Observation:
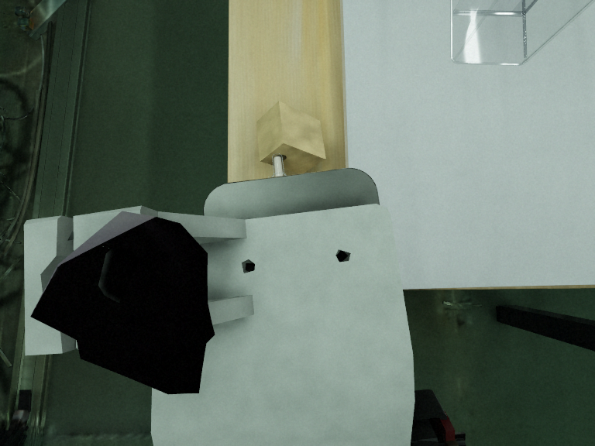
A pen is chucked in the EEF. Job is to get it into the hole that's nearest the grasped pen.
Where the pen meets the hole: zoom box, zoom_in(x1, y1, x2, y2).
zoom_in(220, 110, 320, 210)
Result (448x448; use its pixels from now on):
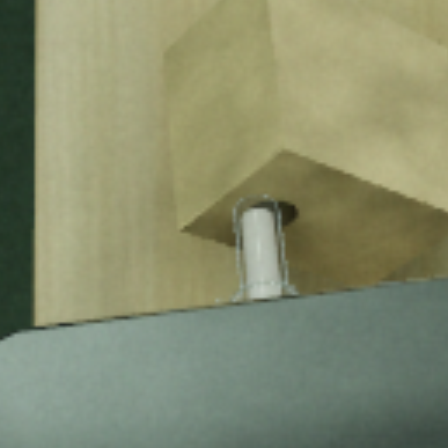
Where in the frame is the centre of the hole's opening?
(271, 214)
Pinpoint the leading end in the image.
(255, 205)
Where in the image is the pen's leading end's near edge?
(254, 192)
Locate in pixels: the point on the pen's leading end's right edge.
(278, 203)
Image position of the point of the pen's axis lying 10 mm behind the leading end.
(261, 262)
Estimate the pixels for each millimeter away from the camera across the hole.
3.5
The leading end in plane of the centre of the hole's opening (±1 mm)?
yes
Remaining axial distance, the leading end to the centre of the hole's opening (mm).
0 mm
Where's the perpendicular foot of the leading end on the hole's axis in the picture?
(271, 216)
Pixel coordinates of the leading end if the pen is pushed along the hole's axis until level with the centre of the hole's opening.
(255, 204)
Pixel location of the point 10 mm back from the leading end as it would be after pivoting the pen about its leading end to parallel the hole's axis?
(261, 264)
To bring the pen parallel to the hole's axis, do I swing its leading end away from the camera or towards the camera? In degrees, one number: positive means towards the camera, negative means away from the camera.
4
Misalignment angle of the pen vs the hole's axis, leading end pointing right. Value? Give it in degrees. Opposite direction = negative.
0
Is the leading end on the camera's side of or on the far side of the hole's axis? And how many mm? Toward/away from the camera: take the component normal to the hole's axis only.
camera's side, 3 mm
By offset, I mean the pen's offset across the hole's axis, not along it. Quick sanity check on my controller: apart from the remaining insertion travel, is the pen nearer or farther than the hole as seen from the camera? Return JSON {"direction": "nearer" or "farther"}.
{"direction": "nearer"}
